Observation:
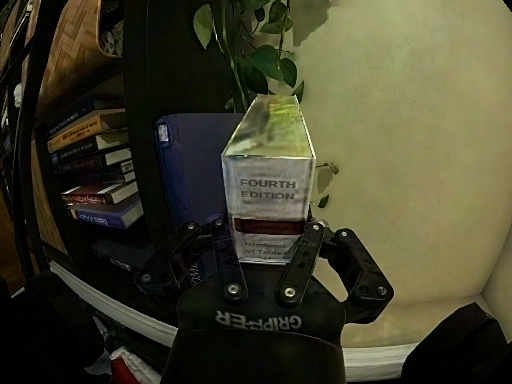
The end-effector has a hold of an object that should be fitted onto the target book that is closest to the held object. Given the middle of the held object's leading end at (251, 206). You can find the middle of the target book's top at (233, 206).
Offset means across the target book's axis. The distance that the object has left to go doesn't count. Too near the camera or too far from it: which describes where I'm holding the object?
Too near the camera.

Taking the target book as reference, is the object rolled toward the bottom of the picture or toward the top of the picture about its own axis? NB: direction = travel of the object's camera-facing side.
Down

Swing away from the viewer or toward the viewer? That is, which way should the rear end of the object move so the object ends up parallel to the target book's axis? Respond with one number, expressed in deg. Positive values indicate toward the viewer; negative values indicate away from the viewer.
11

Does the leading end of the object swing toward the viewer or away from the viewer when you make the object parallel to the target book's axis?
Away

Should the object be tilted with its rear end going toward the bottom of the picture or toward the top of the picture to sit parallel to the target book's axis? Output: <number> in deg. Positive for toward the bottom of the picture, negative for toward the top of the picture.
-1

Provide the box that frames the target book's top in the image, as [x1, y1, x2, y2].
[179, 112, 258, 315]

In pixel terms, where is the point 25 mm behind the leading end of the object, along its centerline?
(271, 207)

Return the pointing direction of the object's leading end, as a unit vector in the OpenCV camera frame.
[-0.99, -0.05, 0.10]

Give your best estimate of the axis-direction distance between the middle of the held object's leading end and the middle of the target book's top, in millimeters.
36

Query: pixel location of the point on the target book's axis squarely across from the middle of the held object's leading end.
(258, 207)

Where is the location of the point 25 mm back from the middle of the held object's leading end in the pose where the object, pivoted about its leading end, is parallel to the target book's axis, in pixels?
(271, 207)

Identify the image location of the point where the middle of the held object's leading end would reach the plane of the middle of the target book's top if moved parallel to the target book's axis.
(224, 205)
